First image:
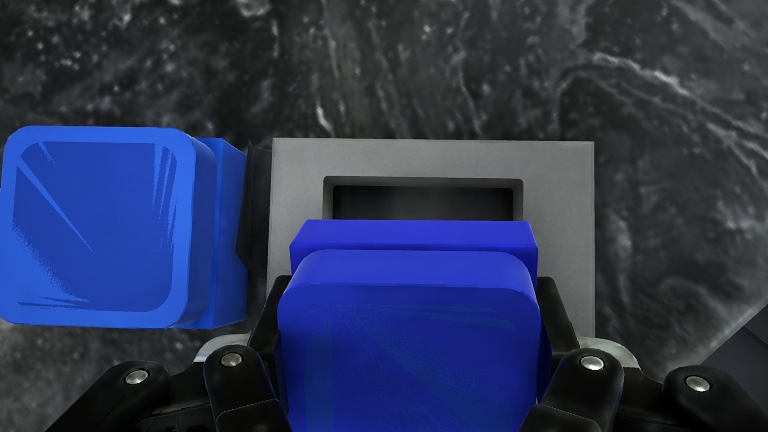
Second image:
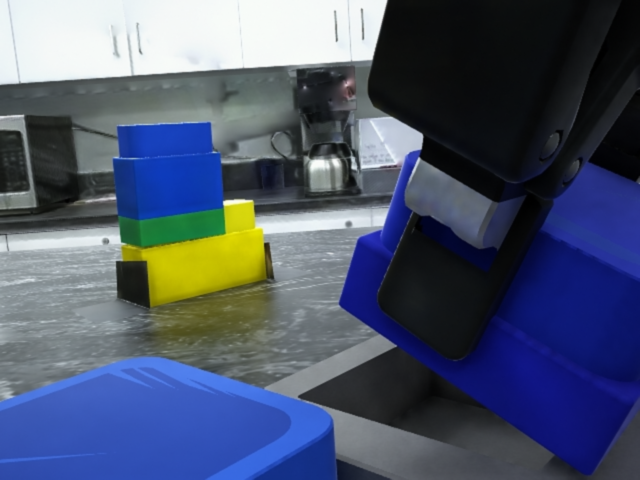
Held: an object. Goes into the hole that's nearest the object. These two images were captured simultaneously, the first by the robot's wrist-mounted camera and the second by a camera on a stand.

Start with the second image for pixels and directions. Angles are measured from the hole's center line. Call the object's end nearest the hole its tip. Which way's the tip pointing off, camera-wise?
Away from the camera.
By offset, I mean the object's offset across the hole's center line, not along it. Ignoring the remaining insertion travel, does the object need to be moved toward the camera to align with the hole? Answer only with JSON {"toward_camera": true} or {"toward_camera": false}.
{"toward_camera": false}
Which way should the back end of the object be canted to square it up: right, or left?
It should be canted left.
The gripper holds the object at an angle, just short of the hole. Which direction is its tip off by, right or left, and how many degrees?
Left, 20.6 degrees
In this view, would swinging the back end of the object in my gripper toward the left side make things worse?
No
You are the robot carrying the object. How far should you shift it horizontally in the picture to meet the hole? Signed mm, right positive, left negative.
-10.8 mm
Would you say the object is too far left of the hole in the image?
No
